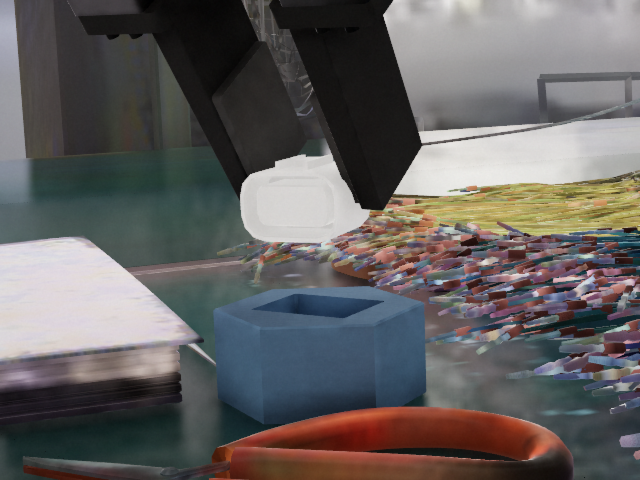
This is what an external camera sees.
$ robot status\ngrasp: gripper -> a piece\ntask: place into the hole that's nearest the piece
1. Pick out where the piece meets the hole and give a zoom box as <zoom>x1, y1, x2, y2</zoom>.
<zoom>210, 140, 450, 380</zoom>
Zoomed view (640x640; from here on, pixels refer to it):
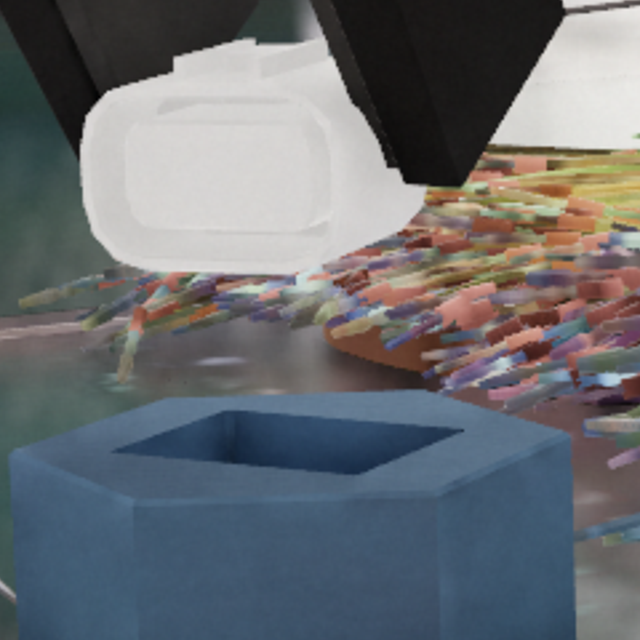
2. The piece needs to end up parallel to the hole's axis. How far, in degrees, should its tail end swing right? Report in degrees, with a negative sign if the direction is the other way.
1
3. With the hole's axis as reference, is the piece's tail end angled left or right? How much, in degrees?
left, 1°
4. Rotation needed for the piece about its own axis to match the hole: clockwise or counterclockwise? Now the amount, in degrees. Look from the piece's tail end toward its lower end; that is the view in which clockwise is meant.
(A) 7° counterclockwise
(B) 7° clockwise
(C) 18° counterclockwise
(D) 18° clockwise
B
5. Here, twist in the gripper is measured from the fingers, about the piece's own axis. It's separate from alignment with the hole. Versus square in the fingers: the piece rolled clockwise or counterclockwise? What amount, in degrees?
counterclockwise, 8°
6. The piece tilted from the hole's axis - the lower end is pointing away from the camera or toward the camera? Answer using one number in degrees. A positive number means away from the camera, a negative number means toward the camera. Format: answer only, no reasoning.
1
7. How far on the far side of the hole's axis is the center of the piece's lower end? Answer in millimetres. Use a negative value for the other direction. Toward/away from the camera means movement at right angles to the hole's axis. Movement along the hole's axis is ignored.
-1.2
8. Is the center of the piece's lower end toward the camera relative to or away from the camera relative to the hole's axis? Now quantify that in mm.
toward, 1.2 mm
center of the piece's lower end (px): x=261, y=254
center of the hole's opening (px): x=289, y=440
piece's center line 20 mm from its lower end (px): x=252, y=63
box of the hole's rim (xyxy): [108, 409, 467, 475]
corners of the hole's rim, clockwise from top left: x=108, y=452, x=228, y=409, x=467, y=429, x=357, y=475
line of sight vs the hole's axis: 78°
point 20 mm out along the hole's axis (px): x=281, y=253
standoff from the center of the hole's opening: 20.2 mm
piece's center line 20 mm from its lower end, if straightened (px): x=254, y=62
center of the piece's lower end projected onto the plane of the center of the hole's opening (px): x=269, y=443
